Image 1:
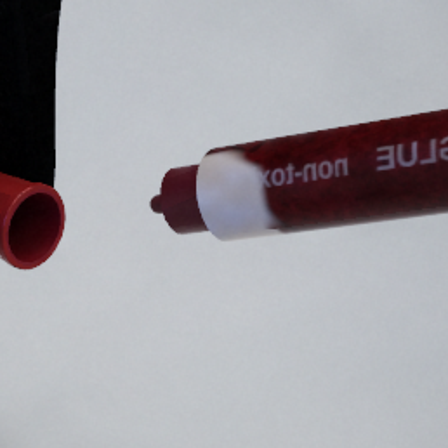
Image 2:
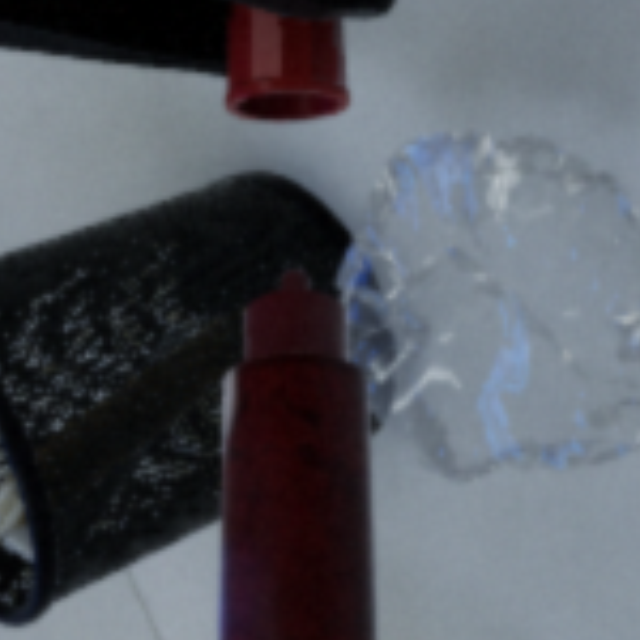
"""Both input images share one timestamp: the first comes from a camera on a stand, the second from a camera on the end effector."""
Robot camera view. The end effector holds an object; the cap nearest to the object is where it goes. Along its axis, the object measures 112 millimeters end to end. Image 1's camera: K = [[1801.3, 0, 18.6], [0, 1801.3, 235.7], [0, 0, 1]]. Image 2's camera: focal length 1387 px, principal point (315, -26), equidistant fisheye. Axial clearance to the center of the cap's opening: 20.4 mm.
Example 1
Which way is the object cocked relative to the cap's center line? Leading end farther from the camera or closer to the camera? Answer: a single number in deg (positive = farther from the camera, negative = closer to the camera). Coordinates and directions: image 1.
-1

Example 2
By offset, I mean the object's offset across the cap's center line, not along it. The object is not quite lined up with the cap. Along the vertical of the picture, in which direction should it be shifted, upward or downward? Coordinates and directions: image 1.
Downward

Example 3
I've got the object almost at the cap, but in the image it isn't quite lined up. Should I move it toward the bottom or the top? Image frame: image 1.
bottom

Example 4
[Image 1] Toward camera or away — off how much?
1.4 mm away from the camera.

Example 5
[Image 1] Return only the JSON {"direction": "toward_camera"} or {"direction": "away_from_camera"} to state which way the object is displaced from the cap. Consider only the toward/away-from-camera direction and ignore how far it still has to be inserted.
{"direction": "away_from_camera"}

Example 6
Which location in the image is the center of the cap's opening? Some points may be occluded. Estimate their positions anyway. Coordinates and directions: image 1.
(34, 227)

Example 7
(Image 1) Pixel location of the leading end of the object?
(151, 205)

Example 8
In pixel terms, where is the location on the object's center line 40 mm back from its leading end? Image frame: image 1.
(380, 171)

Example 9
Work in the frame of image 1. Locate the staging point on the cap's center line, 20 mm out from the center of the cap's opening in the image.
(122, 260)

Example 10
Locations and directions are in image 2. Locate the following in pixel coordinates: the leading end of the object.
(295, 270)

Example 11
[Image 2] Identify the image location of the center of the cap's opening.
(287, 106)

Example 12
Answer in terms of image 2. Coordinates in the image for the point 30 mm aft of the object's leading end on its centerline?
(297, 541)

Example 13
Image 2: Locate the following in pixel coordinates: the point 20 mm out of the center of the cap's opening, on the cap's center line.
(293, 278)

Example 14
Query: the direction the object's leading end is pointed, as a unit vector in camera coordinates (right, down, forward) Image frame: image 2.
[-0.01, -0.74, 0.68]

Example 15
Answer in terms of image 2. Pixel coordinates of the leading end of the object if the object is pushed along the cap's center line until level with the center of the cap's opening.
(289, 83)

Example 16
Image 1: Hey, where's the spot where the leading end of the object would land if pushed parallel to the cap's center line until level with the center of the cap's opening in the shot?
(60, 174)
